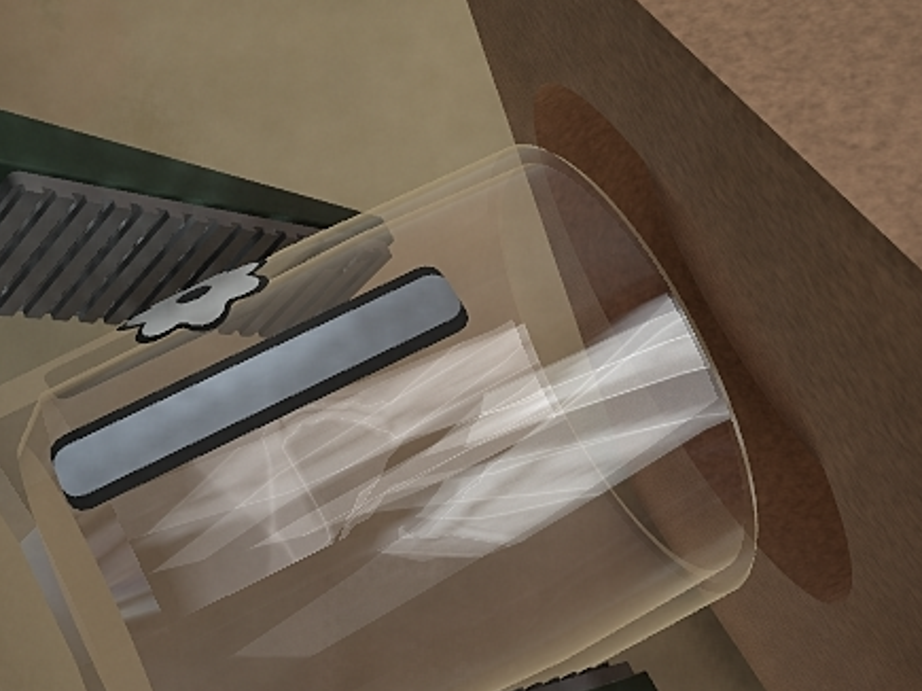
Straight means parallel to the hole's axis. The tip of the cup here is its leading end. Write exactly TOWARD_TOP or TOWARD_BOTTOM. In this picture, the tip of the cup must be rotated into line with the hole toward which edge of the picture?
TOWARD_TOP

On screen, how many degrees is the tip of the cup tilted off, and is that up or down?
2°, down

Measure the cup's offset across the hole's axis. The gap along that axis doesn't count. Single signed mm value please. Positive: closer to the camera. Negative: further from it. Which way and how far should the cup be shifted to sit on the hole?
16.5

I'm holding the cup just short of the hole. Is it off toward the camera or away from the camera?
It's off away from the camera.

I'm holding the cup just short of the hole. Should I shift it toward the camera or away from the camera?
I should shift it toward the camera.

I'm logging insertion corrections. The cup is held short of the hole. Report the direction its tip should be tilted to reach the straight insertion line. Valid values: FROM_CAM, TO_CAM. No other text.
TO_CAM

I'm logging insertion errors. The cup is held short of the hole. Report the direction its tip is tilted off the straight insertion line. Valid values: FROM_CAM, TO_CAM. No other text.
FROM_CAM
